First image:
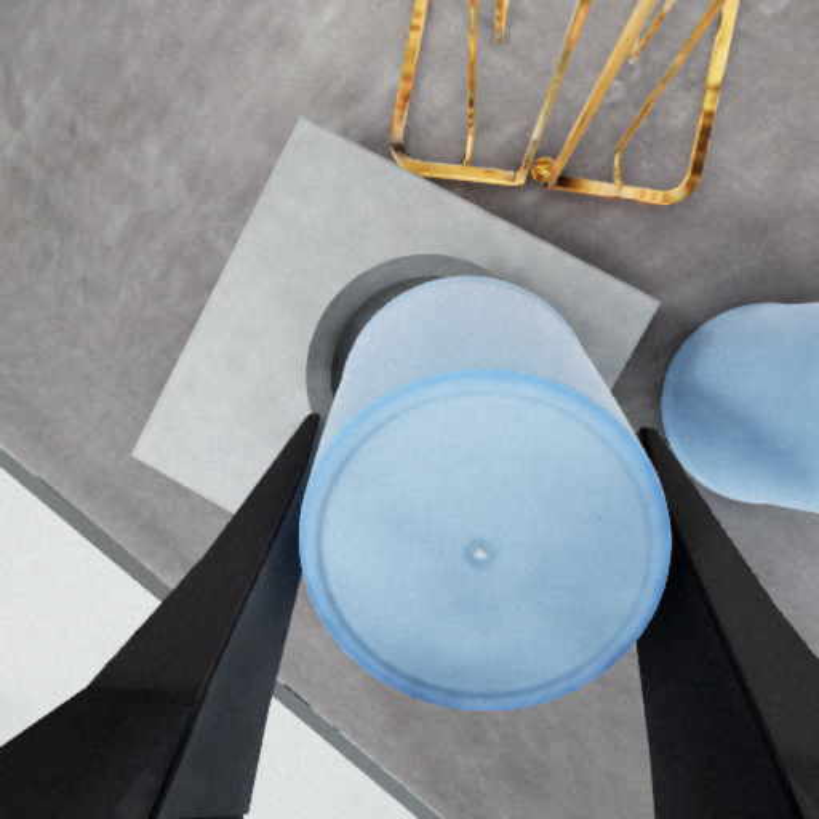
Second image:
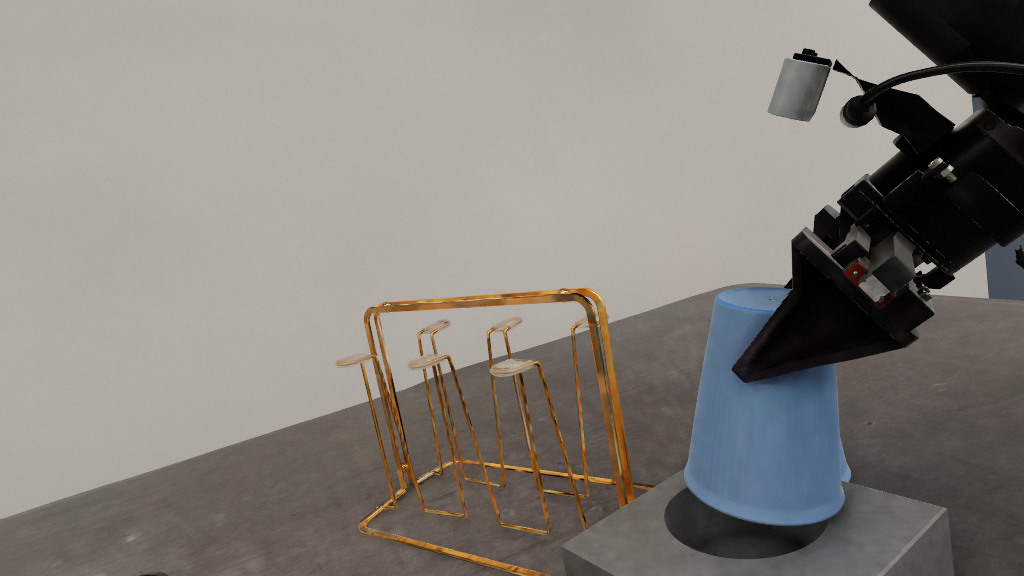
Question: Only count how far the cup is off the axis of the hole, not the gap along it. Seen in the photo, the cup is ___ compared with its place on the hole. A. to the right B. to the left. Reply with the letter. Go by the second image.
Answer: A
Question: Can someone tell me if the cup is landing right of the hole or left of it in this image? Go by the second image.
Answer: It's landing right of it.
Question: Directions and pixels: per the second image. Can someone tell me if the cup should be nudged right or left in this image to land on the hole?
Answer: It should be nudged left.
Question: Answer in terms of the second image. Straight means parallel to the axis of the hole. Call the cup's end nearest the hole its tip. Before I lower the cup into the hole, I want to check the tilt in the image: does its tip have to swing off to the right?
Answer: Yes
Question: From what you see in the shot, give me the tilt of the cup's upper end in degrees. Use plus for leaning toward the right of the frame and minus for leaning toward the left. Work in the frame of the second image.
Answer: 10°
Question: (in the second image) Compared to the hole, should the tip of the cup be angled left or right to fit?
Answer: Right.
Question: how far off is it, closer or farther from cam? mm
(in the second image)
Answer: farther, 12.2 mm
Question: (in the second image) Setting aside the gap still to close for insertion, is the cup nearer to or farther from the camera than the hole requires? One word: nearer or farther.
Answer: farther
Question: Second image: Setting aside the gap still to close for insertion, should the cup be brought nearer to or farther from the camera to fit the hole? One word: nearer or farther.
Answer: nearer
